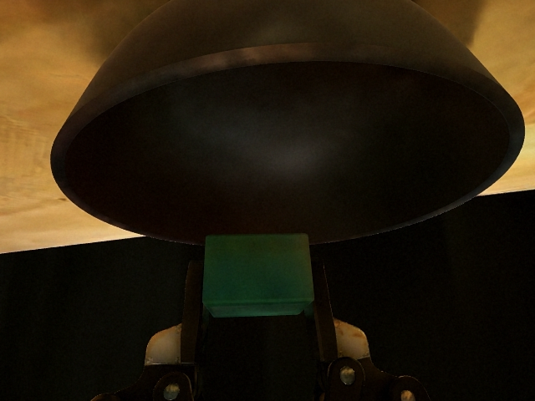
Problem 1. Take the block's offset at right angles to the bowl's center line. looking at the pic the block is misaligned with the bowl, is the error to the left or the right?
to the left
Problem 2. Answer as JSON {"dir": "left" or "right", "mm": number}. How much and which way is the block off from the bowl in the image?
{"dir": "left", "mm": 13}
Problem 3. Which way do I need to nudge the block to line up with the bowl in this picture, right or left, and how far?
Right, 13 mm
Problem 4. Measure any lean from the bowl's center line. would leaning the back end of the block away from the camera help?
yes
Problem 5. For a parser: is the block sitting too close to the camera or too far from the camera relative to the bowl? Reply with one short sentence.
It is too far from the camera.
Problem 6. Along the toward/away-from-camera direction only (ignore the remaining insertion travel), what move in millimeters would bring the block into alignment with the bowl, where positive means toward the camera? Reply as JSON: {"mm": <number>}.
{"mm": 7}
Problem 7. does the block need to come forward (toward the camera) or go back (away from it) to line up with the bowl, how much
forward, 7 mm
